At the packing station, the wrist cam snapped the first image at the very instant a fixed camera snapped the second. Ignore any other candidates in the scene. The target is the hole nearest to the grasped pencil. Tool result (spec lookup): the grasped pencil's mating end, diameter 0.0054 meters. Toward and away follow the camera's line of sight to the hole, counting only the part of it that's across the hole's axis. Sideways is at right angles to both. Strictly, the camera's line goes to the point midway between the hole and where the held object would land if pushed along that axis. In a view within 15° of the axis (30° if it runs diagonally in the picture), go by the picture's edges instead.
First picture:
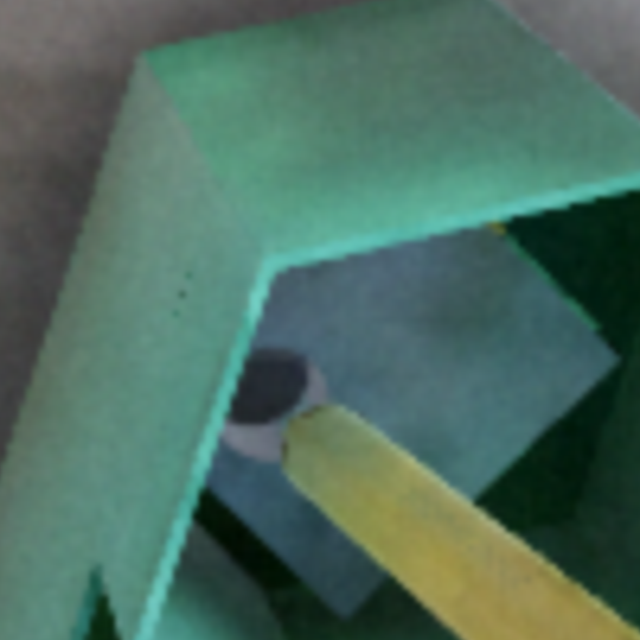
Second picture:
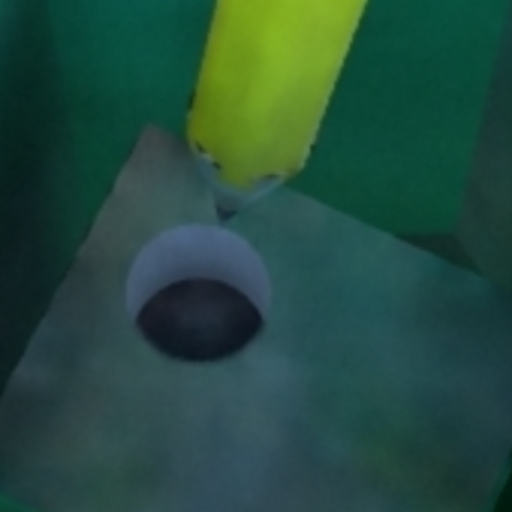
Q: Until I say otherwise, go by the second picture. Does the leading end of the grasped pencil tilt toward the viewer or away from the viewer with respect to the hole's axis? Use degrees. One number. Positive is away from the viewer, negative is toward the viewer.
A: 1

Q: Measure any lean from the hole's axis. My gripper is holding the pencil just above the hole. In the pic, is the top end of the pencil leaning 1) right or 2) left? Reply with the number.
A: 1

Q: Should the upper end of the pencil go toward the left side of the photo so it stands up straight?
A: Yes

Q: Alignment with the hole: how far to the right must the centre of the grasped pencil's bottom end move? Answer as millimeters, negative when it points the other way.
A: -1.7
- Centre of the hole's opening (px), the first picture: (271, 403)
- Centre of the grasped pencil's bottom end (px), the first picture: (289, 418)
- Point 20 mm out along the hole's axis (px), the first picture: (304, 464)
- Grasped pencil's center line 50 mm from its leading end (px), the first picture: (425, 533)
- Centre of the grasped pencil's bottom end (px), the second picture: (223, 217)
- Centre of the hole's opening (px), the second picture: (198, 292)
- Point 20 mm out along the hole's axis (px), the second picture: (196, 188)
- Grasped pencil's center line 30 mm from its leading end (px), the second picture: (281, 29)
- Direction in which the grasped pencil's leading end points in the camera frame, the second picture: [-0.10, 0.27, 0.96]
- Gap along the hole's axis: 12.6 mm
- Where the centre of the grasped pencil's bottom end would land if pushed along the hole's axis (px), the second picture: (222, 281)
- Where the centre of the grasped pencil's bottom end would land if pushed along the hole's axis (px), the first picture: (268, 382)
